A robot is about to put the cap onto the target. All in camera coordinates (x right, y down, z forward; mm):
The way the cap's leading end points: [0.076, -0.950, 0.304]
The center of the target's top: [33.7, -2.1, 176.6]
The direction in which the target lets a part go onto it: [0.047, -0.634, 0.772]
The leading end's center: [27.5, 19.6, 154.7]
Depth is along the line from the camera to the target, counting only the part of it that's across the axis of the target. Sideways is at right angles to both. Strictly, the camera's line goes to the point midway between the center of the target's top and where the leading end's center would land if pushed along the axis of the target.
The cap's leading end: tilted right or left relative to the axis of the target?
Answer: right
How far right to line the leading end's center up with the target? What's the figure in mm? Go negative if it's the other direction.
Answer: 5.3
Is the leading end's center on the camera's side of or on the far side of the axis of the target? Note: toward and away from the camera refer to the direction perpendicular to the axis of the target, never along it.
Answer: far side
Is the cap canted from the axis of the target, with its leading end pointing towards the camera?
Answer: yes
